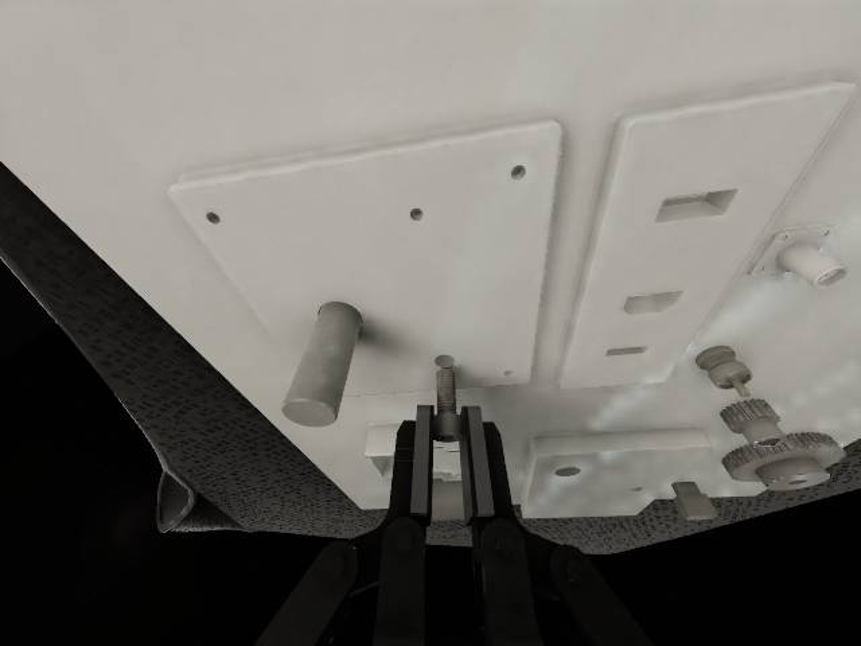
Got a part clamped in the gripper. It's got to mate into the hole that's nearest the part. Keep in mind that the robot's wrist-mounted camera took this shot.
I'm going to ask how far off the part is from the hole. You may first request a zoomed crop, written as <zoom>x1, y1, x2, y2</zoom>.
<zoom>370, 330, 510, 470</zoom>
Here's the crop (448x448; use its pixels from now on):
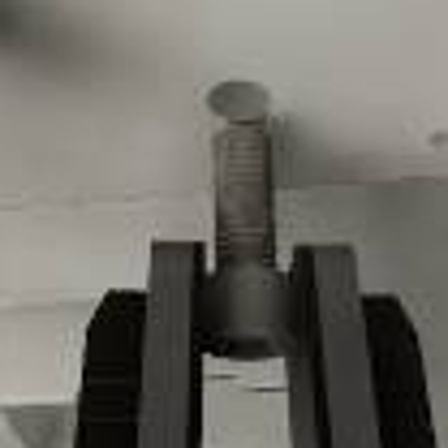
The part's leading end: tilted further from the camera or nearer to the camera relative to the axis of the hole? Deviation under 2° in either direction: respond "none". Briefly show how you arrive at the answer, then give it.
Leading end at (241,138)
20 mm back along its center line: (246,280)
If it were straight, that would be at (245,268)
The difference has a component of 13.3 px further from the camera
At about 4.04 px/mm, that's 13.3 / 4.04 = 3.3 mm
Its rear end leans asin(3.3 / 20) = 9° that way, so its leading end points nearer to the camera
So: Nearer
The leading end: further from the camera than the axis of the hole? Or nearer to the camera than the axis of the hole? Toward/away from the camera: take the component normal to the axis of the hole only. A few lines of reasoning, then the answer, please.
Leading end at (241,138), hole at (239,101)
Gap along the axis ≈ 5.1 mm
Pushed straight in, it lands at (240,109)
Its miss has a component of 8.4 px further from the camera
Scale that way ≈ 4.41 px/mm
Offset = 8.4 / 4.41 = 1.9 mm
So: Further
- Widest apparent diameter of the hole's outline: 63 px
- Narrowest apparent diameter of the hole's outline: 40 px
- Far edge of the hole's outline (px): (240,120)
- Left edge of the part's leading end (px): (212,139)
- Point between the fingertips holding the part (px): (248,327)
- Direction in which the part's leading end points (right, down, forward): [0.00, -0.80, 0.60]
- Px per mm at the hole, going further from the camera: 4.5
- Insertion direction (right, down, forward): [0.01, -0.69, 0.72]
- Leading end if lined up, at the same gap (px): (240,130)
